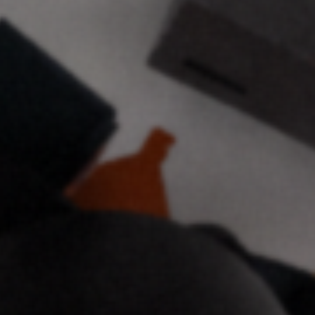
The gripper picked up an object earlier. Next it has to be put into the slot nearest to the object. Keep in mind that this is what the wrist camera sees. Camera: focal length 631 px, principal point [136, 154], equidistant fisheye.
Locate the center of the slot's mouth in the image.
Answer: [215, 76]
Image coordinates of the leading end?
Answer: [165, 133]
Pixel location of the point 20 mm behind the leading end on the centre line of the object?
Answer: [136, 180]
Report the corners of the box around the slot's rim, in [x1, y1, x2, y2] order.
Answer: [180, 57, 249, 95]
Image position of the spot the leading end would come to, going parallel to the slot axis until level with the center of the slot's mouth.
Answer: [184, 79]
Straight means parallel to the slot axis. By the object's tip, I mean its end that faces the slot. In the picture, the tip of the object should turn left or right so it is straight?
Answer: left
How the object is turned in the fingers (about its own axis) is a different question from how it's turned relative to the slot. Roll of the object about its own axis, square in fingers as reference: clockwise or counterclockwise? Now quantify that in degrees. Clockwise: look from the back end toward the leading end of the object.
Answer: 12° counterclockwise
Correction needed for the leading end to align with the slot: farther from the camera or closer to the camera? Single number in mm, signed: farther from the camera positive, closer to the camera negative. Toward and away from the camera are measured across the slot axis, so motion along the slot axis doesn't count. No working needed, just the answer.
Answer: -6
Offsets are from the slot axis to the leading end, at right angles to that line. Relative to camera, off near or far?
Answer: Far
